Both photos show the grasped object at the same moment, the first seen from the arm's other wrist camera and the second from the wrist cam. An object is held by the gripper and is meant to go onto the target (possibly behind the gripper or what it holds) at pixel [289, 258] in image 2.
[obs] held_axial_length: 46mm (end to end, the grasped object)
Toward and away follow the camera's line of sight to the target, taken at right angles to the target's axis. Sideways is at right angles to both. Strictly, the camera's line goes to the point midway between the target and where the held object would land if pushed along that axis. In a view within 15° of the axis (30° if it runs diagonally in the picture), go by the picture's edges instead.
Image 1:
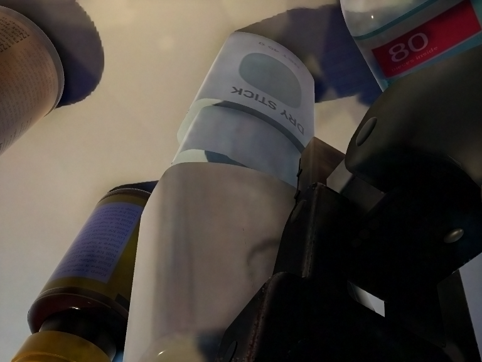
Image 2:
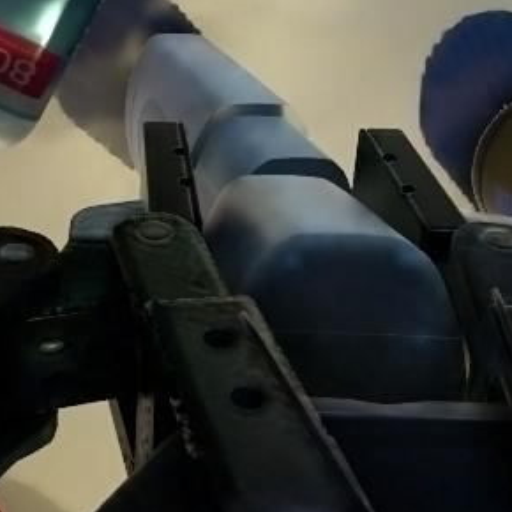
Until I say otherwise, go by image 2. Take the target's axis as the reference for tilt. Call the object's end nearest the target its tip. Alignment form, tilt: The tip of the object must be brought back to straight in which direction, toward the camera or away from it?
The tip must be brought back 14° toward the camera.

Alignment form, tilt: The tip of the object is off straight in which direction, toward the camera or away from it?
The tip is off straight by 14° away from the camera.

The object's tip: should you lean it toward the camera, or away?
toward

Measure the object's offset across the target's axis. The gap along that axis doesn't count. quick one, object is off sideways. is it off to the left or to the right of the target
to the left

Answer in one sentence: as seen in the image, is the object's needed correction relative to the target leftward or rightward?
Its needed correction is rightward.

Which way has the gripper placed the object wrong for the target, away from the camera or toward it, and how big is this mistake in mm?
Toward the camera, 6.3 mm.

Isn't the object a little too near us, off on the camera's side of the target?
Yes

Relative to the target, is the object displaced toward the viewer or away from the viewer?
Toward the viewer
